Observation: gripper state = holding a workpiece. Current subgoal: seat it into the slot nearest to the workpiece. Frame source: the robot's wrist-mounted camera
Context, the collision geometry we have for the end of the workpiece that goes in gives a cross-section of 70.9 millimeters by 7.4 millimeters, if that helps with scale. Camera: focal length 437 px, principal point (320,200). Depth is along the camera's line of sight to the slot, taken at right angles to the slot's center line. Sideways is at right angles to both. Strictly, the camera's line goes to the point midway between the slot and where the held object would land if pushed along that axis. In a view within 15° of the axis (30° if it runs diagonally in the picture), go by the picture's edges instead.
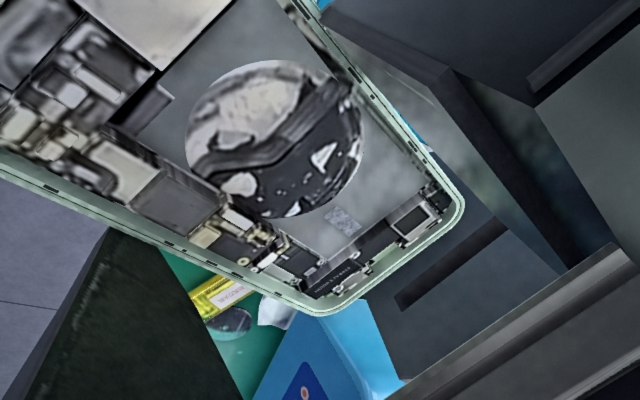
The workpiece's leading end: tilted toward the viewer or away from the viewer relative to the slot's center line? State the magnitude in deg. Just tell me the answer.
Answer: 11° away

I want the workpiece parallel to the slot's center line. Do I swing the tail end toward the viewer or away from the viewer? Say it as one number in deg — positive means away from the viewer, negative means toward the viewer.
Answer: 11

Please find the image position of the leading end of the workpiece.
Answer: (391,263)

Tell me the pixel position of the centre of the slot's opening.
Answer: (463,252)

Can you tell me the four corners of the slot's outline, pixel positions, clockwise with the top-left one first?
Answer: (393,296), (528,188), (543,201), (401,312)

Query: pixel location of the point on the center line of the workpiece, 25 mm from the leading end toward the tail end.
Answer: (358,238)

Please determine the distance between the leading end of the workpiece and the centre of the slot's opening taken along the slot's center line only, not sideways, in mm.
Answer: 29

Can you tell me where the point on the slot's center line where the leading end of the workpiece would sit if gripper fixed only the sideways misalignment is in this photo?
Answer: (425,218)

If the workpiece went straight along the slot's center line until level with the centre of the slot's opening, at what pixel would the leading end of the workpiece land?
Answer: (432,293)

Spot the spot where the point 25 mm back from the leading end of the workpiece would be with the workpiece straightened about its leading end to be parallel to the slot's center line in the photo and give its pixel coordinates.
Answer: (350,232)
